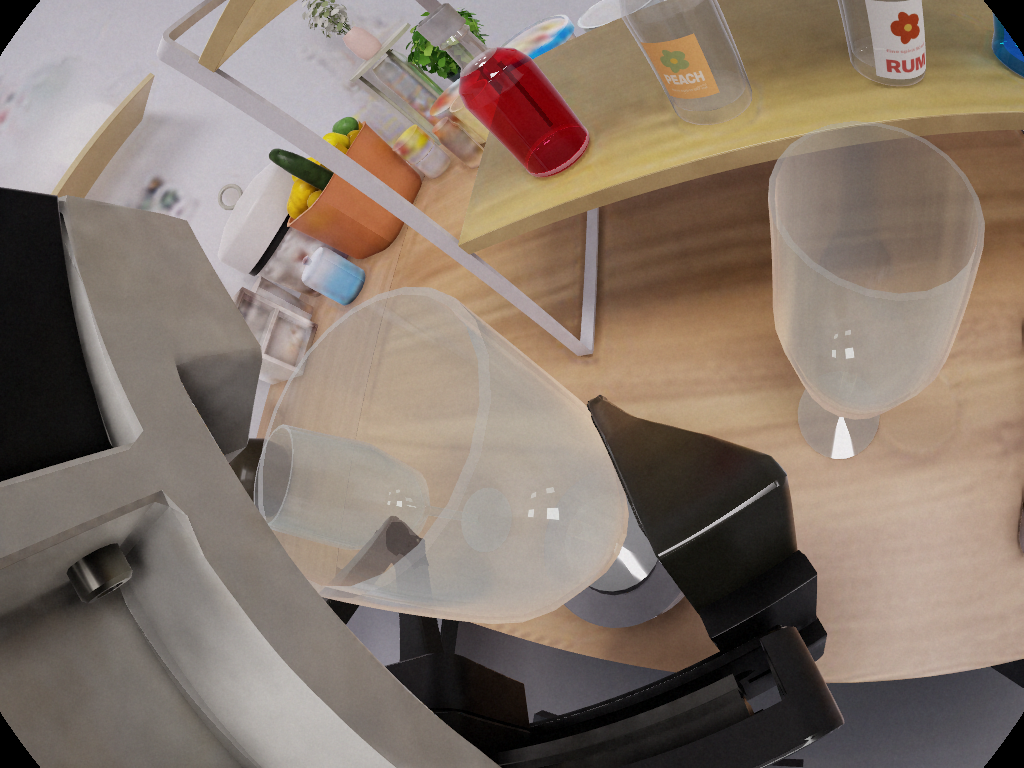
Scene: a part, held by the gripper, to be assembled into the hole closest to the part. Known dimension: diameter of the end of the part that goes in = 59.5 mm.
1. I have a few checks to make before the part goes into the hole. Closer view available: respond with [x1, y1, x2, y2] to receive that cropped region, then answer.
[190, 198, 760, 768]
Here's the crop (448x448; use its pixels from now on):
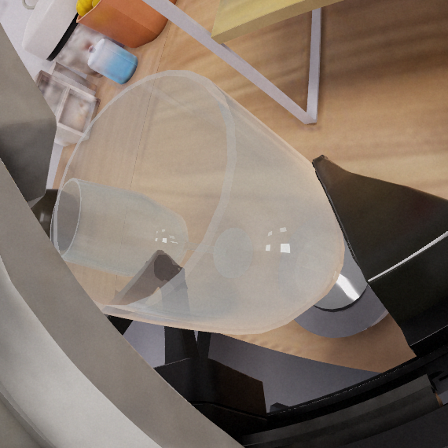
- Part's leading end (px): [331, 270]
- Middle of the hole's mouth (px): [332, 274]
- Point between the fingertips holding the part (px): [239, 219]
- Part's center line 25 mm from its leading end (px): [323, 267]
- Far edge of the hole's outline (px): [298, 272]
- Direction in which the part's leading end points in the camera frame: [0.45, 0.43, 0.78]
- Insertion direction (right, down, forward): [0.60, 0.34, 0.72]
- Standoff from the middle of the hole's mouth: 28 mm
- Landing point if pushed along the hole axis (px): [344, 270]
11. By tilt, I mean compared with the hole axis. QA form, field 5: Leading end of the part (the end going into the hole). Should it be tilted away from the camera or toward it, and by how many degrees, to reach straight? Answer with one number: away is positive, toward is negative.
-9°
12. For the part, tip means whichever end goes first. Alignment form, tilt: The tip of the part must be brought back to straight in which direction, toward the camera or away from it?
The tip must be brought back 9° toward the camera.
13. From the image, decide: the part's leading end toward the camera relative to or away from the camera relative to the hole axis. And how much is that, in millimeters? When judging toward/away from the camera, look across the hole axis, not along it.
11 mm toward
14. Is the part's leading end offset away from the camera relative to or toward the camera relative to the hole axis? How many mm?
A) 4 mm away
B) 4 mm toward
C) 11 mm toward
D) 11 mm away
C
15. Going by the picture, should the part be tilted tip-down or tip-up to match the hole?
tip-up
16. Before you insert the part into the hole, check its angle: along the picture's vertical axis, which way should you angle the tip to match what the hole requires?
Up
